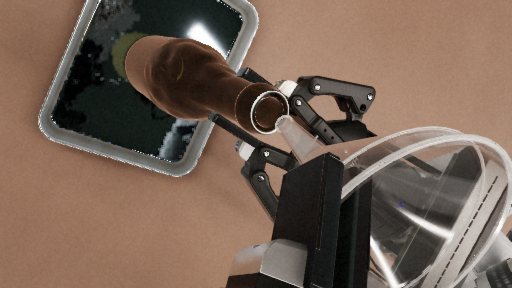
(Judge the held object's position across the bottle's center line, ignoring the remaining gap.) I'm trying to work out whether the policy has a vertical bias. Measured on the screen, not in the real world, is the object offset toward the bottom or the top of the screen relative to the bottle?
Bottom
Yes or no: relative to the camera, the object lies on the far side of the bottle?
Yes
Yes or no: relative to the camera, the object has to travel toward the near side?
Yes
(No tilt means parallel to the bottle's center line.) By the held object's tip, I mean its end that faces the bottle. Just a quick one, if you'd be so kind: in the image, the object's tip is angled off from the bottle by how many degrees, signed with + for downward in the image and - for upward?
-14°
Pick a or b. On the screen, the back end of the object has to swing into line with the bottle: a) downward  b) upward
b
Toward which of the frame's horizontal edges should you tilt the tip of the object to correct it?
Toward the bottom edge
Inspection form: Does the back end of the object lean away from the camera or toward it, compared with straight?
The back end leans 3° toward the camera.
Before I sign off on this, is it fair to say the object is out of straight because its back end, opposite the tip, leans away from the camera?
No
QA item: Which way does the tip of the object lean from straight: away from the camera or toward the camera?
The tip leans 3° away from the camera.
